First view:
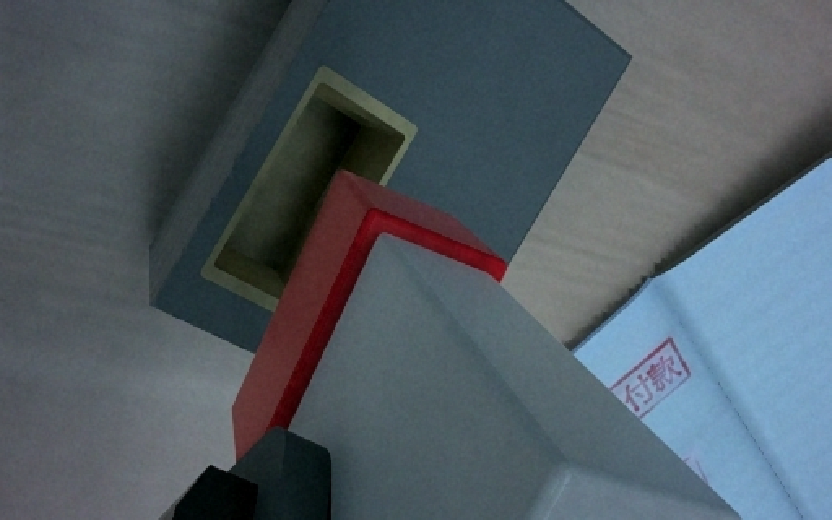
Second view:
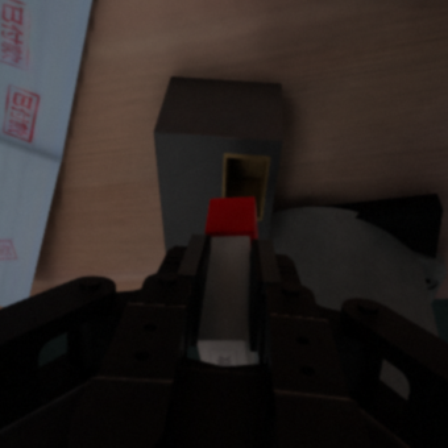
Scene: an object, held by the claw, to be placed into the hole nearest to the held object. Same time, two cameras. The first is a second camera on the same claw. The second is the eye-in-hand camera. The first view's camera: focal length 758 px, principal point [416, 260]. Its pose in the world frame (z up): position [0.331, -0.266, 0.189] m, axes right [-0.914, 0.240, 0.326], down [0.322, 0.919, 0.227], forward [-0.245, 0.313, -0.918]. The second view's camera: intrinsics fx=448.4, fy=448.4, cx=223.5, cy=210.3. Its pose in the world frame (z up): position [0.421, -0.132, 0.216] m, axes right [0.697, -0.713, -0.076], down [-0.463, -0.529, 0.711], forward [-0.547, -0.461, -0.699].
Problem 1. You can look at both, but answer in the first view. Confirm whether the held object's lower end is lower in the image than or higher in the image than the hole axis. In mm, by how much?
10.0 mm lower
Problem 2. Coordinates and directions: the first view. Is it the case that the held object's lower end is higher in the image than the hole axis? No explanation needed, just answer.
No
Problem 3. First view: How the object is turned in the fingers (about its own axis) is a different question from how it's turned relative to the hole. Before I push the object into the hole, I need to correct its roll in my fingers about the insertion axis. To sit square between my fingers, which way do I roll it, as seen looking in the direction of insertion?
Clockwise
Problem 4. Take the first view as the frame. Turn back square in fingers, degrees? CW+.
+9°
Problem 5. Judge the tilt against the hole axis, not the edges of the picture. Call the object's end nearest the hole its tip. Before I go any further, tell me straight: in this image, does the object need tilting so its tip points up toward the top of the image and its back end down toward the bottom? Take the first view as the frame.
No
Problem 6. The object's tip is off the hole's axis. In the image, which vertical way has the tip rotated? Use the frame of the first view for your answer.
Up
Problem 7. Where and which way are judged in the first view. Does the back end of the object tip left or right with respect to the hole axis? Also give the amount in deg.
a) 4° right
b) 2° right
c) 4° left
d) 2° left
c
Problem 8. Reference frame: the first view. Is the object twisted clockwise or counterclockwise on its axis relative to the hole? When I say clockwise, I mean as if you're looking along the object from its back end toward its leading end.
Counterclockwise
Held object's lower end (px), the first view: [342, 313]
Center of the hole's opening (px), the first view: [311, 199]
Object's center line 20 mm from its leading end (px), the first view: [372, 378]
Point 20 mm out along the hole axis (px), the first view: [336, 218]
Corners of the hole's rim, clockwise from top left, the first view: [320, 80], [406, 136], [303, 311], [212, 265]
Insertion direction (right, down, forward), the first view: [-0.33, -0.23, 0.92]
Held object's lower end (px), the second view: [236, 232]
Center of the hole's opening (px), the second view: [244, 189]
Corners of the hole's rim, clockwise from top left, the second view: [226, 157], [267, 160], [260, 217], [223, 214]
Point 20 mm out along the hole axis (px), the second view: [242, 218]
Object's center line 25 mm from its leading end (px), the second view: [233, 275]
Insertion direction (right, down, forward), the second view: [0.08, -0.71, 0.70]
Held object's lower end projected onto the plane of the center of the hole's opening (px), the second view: [240, 173]
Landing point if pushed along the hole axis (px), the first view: [293, 253]
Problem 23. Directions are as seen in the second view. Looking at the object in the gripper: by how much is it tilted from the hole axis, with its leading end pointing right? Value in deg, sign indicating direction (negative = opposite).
0
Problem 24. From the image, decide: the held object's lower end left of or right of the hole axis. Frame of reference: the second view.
Left
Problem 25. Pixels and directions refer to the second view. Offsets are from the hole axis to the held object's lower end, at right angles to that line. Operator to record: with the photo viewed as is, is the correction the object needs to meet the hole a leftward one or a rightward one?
Rightward
